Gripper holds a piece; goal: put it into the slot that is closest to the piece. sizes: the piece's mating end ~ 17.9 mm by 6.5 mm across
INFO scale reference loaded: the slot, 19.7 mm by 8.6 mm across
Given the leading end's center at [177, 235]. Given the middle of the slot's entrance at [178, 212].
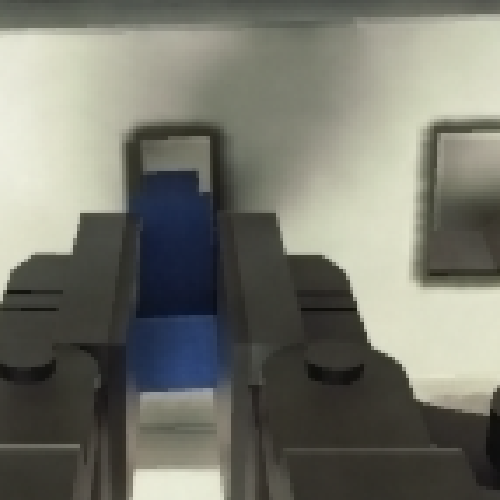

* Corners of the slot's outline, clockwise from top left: [141, 140], [213, 139], [213, 279], [146, 280]
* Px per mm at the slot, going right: 8.1
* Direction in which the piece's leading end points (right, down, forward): [0.03, -0.53, 0.85]
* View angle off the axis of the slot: 28°
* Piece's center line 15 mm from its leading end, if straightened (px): [177, 300]
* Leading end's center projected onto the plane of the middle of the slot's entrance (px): [177, 222]
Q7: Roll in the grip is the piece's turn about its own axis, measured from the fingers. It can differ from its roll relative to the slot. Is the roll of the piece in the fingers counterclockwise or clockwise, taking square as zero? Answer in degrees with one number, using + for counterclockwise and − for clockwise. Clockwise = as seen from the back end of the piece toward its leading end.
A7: 5
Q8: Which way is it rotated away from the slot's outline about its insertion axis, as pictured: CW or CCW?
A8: CCW
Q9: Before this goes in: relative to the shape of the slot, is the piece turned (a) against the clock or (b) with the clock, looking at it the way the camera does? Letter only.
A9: a
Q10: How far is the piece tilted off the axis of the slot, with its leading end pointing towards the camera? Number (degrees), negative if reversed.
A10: -1
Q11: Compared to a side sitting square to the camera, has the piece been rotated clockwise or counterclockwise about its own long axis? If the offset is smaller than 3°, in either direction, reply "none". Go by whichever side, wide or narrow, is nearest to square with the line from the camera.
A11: Counterclockwise
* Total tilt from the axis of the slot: 1°
